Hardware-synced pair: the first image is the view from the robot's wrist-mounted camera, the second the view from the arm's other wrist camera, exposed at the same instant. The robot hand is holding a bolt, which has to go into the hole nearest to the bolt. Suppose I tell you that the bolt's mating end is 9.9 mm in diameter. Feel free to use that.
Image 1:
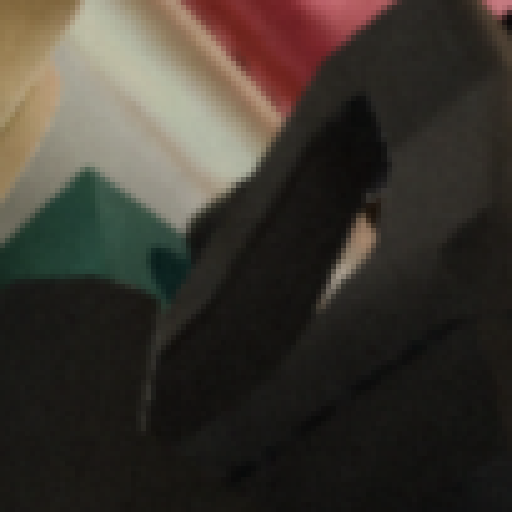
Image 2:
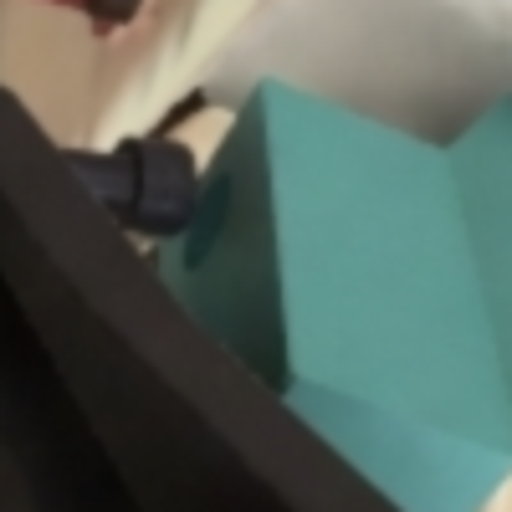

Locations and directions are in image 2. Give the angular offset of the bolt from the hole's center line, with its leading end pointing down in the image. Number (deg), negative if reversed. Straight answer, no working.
-13.5

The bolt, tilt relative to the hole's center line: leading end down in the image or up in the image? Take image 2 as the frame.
Up

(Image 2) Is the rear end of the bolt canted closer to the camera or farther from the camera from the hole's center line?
Closer

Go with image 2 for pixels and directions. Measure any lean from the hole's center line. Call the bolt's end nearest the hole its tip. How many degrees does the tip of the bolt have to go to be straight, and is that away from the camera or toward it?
10.6°, toward the camera

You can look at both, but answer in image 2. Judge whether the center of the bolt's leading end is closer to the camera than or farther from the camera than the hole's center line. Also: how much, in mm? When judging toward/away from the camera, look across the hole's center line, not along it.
Farther, 1.1 mm

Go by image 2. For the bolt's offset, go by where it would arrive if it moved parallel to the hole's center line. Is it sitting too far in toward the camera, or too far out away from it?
Too far out away from it
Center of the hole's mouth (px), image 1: [192, 296]
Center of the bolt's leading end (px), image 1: [227, 261]
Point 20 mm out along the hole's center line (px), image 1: [362, 148]
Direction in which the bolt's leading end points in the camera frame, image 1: [-0.66, 0.49, 0.57]
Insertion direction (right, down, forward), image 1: [-0.71, 0.63, 0.31]
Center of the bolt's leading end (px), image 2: [177, 189]
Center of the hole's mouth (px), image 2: [206, 221]
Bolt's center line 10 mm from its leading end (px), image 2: [86, 179]
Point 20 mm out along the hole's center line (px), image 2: [24, 149]
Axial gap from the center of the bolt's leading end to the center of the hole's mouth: 3.7 mm
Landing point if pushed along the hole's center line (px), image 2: [210, 203]
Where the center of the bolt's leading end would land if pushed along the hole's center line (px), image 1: [197, 288]

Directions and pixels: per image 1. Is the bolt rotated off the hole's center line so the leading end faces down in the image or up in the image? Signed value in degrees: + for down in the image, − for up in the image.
-4.2
